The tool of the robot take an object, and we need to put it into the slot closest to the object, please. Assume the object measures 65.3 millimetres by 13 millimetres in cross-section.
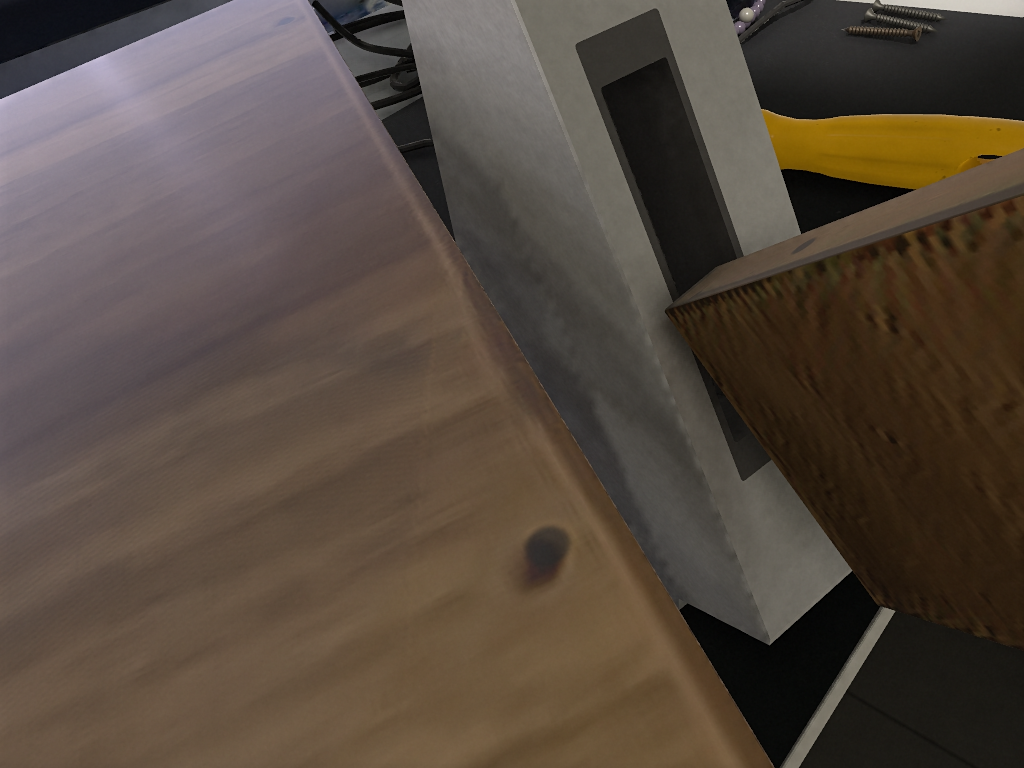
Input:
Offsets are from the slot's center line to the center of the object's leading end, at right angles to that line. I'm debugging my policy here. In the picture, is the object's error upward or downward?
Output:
Downward
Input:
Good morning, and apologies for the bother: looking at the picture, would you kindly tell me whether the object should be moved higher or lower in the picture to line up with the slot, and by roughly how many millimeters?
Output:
Higher, by 29.6 mm
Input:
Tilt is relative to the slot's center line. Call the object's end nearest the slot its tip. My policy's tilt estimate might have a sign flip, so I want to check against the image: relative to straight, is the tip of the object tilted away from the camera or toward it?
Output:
The tip is tilted away from the camera.
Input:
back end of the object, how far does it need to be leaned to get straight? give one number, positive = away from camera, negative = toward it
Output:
+13°
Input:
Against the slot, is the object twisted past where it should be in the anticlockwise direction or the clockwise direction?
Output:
anticlockwise
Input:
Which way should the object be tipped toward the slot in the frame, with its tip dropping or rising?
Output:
rising
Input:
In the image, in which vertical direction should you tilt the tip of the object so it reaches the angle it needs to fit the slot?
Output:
Up
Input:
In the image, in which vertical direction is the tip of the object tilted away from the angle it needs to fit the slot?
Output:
Down
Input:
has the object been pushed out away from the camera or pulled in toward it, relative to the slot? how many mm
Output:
pushed out away from the camera, 16.1 mm
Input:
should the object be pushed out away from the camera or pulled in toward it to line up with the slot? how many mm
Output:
pulled in toward the camera, 16.1 mm
